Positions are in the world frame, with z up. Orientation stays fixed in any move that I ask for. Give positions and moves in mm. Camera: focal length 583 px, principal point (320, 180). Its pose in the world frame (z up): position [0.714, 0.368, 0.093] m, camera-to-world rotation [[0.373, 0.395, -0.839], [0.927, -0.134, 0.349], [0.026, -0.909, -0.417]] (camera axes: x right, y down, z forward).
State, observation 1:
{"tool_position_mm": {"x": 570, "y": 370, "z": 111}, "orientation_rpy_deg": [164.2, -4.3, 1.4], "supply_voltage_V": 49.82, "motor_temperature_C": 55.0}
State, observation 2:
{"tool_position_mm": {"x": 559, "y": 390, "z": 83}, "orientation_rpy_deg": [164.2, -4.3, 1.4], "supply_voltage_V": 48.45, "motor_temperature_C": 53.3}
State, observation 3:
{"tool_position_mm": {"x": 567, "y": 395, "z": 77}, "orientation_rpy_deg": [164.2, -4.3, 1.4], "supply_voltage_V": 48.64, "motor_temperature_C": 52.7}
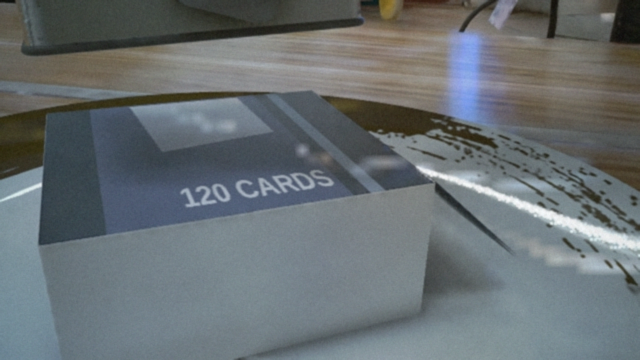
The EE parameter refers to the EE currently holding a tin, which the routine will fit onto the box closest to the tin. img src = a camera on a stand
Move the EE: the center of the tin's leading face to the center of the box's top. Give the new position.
{"x": 575, "y": 399, "z": 50}

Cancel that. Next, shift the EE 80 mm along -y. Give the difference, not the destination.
{"x": 0, "y": -80, "z": 0}

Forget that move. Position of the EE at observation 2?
{"x": 559, "y": 390, "z": 83}
